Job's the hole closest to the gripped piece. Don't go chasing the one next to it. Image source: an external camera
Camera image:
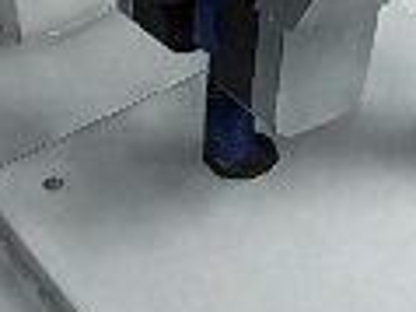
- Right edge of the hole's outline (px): (267, 152)
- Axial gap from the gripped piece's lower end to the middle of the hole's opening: 2.3 mm
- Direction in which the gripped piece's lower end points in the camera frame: [-0.05, 0.81, 0.58]
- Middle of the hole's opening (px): (240, 153)
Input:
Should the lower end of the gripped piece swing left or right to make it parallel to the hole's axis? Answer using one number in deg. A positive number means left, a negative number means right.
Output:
-5
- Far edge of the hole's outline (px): (240, 136)
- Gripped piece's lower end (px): (227, 147)
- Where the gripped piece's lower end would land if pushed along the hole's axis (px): (227, 158)
